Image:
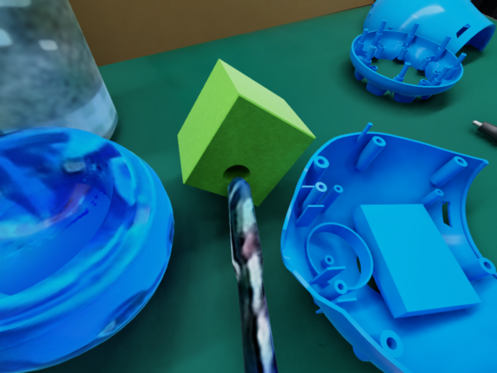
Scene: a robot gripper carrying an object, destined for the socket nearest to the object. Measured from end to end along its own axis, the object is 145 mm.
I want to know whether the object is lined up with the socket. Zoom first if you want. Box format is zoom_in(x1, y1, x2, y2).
zoom_in(180, 150, 280, 250)
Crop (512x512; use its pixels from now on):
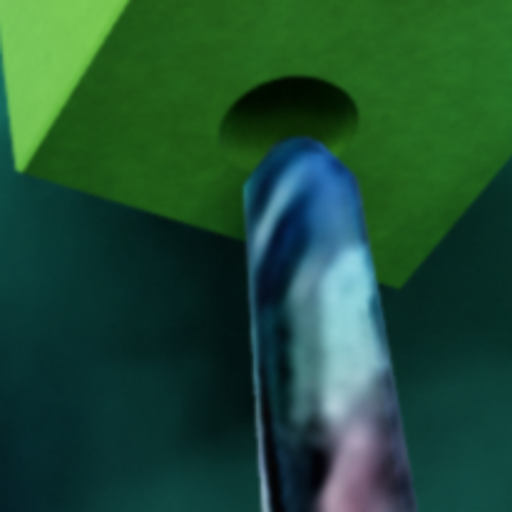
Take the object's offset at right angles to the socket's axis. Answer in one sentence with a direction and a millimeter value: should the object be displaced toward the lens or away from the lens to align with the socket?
It should be displaced 2 mm toward the lens.
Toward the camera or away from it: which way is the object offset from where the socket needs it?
Away
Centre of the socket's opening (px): (289, 128)
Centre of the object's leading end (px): (297, 152)
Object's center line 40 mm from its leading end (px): (334, 463)
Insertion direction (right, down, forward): [-0.25, -0.65, 0.72]
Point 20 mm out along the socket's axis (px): (334, 255)
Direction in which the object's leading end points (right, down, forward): [-0.11, -0.69, 0.71]
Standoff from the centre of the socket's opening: 2 mm
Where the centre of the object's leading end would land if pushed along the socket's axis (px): (293, 141)
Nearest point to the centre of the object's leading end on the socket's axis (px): (293, 139)
